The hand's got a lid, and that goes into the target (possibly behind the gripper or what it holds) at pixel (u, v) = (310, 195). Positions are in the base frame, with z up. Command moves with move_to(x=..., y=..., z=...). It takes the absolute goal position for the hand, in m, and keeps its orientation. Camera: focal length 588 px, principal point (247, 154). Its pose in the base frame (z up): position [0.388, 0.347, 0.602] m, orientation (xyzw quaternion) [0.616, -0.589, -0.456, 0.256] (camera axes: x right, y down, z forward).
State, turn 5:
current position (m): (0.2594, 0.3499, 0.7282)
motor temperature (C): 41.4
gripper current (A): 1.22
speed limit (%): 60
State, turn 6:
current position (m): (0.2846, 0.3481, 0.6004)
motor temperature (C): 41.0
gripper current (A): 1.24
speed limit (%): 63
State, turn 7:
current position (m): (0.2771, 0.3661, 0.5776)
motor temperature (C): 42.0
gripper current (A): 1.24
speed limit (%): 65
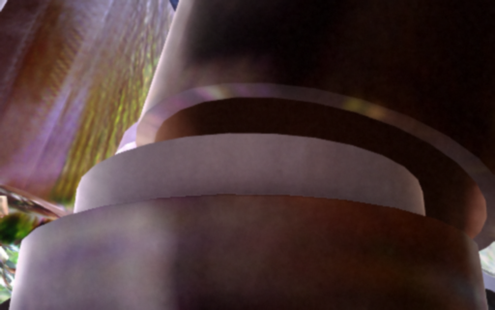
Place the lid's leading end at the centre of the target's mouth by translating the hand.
move_to(x=0.2656, y=0.3564, z=0.5670)
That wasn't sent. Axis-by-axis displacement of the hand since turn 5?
(0.0177, 0.0162, -0.1506)
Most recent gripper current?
1.24 A
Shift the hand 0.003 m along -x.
move_to(x=0.2741, y=0.3661, z=0.5776)
